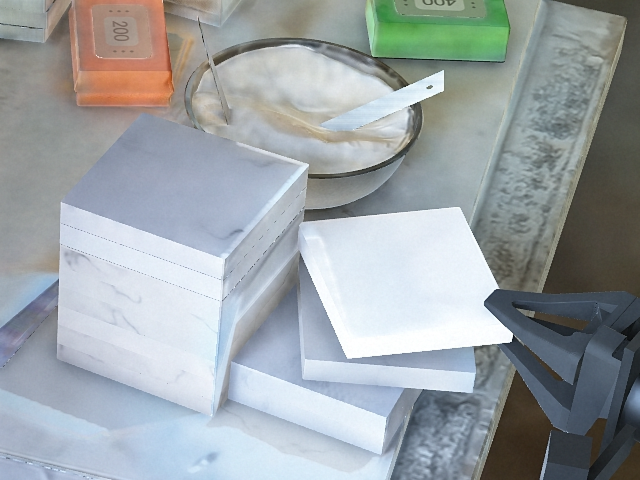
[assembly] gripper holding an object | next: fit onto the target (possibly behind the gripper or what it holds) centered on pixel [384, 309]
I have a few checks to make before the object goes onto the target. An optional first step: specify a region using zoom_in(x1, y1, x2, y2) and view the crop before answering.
zoom_in(250, 140, 590, 480)
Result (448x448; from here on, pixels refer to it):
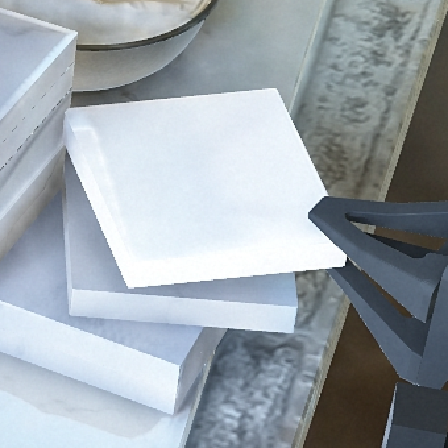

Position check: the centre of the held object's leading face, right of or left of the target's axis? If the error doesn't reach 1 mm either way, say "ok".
Right

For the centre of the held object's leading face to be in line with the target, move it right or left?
Left

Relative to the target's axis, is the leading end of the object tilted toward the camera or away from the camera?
Away

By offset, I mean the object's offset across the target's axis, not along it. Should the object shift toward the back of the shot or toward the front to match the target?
Toward the front

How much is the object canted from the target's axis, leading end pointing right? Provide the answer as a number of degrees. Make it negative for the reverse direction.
-1

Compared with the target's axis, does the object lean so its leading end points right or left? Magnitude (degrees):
1 degree left

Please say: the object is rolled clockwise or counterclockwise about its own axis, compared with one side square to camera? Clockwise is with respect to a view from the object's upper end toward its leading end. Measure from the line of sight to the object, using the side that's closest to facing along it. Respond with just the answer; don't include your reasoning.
Counterclockwise

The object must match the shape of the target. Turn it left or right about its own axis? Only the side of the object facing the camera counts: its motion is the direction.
Left
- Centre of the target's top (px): (177, 223)
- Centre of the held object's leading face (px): (200, 198)
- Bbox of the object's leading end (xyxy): [60, 110, 345, 293]
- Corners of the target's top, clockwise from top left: (62, 145), (283, 157), (299, 306), (65, 293)
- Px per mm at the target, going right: 2.3
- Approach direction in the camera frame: [-0.09, 0.79, 0.61]
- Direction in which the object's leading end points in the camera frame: [-0.10, 0.75, 0.66]
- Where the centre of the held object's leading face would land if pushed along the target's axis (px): (197, 223)
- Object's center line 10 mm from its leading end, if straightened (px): (202, 181)
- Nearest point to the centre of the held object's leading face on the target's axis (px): (180, 199)
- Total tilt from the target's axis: 4 degrees
